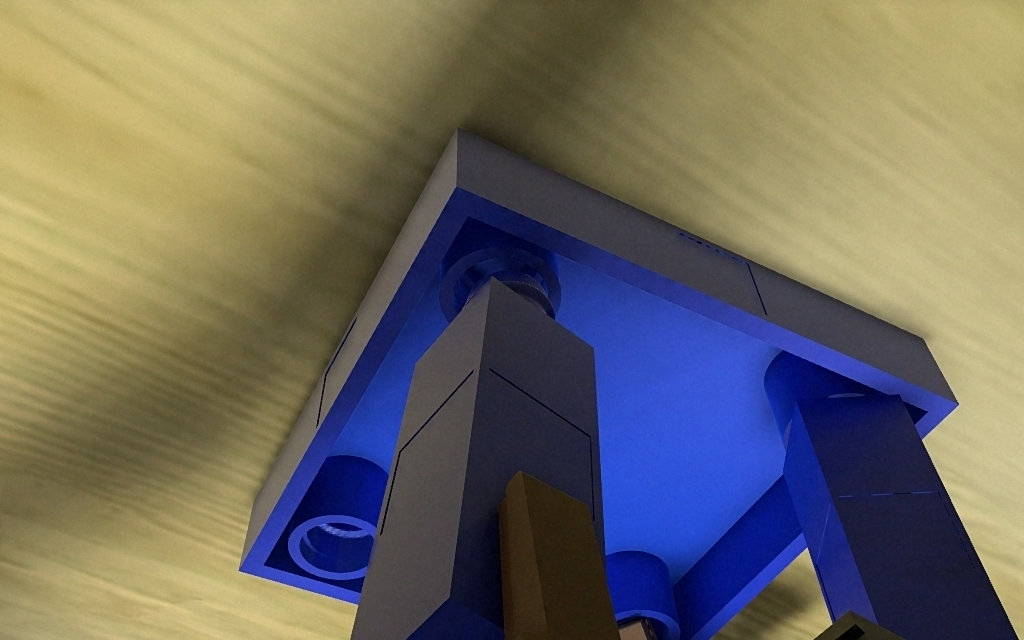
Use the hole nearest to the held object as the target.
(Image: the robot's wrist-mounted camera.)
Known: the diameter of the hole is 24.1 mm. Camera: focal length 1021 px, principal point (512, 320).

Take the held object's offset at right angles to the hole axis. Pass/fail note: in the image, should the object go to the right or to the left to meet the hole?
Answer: To the left
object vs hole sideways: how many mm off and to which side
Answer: 1.9 mm, right
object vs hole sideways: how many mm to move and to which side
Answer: 1.9 mm, left
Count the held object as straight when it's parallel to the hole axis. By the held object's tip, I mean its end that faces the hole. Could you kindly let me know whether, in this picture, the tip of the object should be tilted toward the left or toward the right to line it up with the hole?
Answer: The tip should be tilted toward the left.
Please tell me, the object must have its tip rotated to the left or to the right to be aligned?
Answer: To the left.
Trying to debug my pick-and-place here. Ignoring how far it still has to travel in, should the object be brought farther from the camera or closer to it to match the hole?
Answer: Farther
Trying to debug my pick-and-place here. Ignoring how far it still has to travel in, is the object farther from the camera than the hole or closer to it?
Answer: Closer
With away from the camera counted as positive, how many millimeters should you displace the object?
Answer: 2.2 mm
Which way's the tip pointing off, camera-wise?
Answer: Away from the camera.
